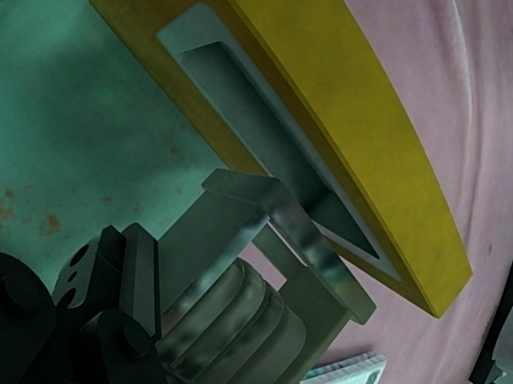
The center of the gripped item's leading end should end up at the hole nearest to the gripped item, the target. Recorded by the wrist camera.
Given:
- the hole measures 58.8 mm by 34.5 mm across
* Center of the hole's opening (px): [277, 155]
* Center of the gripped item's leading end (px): [300, 241]
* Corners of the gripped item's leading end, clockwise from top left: [214, 165], [279, 176], [379, 308], [312, 279]
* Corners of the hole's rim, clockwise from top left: [174, 54], [223, 39], [383, 262], [304, 215]
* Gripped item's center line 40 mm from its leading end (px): [202, 353]
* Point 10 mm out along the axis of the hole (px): [245, 187]
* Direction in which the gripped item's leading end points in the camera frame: [0.65, -0.68, 0.34]
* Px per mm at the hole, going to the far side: 1.2
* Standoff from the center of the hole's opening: 7 mm
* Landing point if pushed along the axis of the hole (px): [318, 222]
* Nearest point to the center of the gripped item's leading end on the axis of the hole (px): [254, 178]
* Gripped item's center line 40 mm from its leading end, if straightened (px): [195, 340]

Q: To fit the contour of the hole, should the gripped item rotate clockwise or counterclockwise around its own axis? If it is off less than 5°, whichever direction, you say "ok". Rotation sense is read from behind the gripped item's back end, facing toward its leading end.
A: ok

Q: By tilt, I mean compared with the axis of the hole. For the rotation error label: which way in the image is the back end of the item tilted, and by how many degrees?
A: Right, 5°

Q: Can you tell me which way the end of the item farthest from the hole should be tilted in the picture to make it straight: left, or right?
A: Left

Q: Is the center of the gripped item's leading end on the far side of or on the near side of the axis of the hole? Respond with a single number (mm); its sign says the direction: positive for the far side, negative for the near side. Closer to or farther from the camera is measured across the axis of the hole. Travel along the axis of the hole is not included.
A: 23

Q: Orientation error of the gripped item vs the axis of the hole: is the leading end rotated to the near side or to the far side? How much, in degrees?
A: Far side, 9°
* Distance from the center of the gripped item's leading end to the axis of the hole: 30 mm
